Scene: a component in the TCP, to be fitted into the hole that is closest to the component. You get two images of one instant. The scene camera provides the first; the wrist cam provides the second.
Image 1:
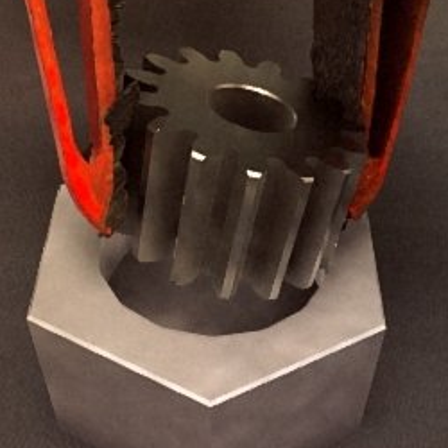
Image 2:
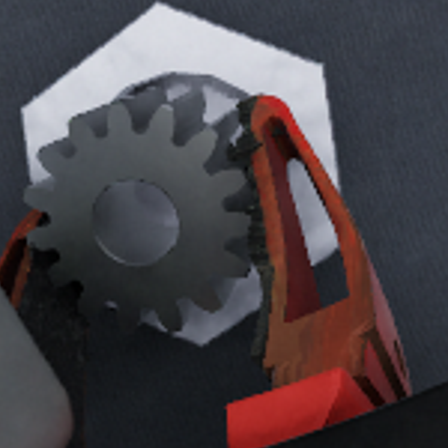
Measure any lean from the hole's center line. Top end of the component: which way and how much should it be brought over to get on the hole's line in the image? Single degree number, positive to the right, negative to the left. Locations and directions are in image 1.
-10°

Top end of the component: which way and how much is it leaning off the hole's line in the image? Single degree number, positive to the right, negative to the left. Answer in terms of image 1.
10°

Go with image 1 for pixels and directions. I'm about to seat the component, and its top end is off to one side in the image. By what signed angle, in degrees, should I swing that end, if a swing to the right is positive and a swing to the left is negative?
-10°

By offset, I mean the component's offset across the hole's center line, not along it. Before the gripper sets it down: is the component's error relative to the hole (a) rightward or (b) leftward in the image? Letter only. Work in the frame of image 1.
a

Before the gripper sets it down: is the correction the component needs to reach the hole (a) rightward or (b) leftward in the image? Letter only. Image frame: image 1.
b

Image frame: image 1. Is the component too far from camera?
Yes

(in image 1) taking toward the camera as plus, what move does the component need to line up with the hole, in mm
+1.8 mm

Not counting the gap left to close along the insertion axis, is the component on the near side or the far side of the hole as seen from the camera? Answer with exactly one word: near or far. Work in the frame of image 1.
far

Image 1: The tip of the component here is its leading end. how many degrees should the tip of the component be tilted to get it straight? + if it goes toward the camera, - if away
-5°

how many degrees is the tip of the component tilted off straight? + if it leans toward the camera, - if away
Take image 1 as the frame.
+5°
